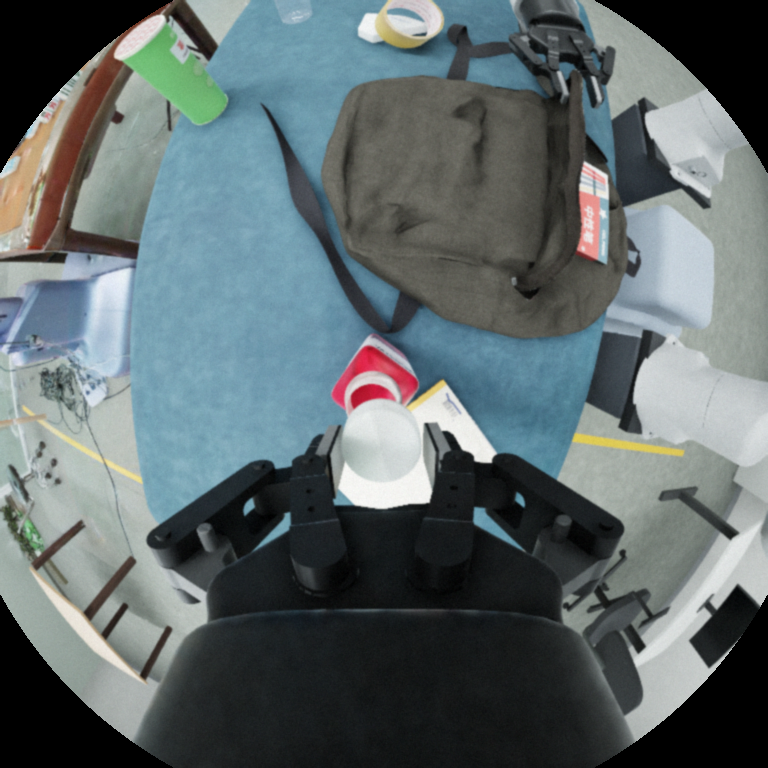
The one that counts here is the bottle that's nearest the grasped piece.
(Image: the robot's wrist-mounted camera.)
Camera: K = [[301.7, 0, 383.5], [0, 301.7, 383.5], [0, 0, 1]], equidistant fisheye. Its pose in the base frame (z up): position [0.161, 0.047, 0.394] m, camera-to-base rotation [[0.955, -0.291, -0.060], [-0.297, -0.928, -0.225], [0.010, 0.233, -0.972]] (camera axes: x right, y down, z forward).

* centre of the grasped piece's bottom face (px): (381, 434)
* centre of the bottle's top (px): (372, 408)
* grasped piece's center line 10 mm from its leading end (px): (381, 441)
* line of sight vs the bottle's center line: 18°
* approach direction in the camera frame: [-0.01, -0.23, 0.97]
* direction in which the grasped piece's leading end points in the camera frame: [0.00, -0.23, 0.97]
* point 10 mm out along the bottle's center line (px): (372, 413)
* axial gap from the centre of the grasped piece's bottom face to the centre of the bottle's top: 3.14 cm
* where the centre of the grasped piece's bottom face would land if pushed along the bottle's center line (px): (381, 415)
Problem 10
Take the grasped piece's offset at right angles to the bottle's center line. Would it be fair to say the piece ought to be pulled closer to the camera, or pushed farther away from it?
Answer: pulled
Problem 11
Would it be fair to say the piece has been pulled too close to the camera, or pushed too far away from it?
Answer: pushed
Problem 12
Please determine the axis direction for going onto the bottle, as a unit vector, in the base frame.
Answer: [0.00, 0.00, -1.00]
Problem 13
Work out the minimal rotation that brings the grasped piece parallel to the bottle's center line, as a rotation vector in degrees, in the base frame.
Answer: [1, 1, 0]
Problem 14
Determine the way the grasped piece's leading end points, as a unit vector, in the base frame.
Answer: [0.01, -0.01, -1.00]
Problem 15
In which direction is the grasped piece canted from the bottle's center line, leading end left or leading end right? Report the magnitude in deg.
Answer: 1° right
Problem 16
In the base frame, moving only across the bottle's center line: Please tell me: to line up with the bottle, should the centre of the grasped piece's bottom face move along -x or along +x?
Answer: -x
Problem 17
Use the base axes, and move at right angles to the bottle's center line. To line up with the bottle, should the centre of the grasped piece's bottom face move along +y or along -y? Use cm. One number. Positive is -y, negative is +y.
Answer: -0.62
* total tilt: 1°
